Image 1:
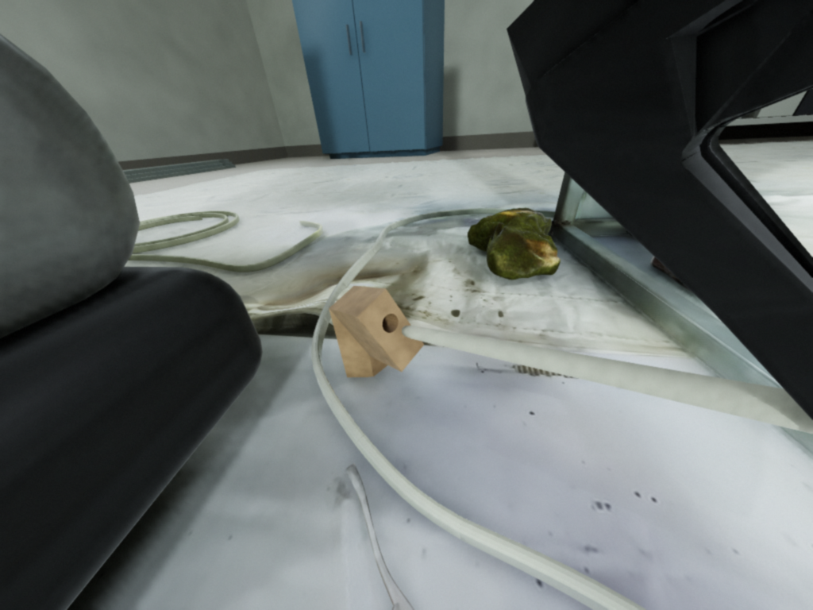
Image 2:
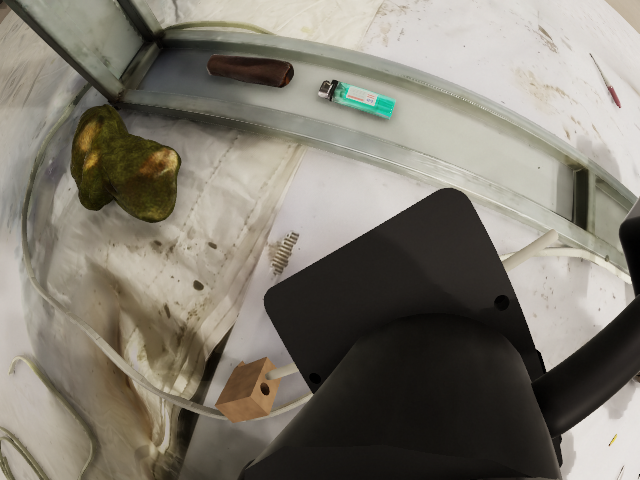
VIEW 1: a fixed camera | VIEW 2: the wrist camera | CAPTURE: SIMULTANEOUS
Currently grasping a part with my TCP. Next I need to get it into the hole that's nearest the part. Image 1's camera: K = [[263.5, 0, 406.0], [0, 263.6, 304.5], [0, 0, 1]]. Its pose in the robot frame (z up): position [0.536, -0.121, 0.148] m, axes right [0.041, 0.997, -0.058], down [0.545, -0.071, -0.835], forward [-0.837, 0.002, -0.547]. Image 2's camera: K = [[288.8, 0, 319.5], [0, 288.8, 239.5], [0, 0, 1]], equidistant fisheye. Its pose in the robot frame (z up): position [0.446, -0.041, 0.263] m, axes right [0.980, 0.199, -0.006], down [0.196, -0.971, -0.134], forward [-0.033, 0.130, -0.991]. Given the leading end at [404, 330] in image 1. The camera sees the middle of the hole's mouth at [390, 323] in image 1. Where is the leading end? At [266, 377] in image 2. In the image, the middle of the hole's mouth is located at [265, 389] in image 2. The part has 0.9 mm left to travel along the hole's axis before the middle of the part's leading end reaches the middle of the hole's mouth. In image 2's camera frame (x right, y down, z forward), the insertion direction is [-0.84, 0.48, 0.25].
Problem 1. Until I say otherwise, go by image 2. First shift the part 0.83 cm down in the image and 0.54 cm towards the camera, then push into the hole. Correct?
Not yet. Tilt the part's rear end 3.4 degrees away from the camera, pivoting on its leading end. Then make that move, and guide it straight in.
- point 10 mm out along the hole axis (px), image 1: [401, 326]
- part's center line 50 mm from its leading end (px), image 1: [476, 345]
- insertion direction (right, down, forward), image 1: [-0.61, -0.10, 0.79]
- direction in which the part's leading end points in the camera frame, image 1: [-0.60, -0.04, 0.80]
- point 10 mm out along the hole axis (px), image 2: [275, 385]
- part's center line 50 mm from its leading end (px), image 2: [321, 357]
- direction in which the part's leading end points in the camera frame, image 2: [-0.82, 0.49, 0.31]
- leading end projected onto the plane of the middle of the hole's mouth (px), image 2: [265, 377]
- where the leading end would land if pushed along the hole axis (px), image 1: [403, 330]
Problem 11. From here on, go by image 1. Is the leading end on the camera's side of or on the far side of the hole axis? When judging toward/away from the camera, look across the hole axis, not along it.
far side
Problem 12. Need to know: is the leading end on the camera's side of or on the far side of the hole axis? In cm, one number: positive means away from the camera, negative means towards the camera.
+0.97
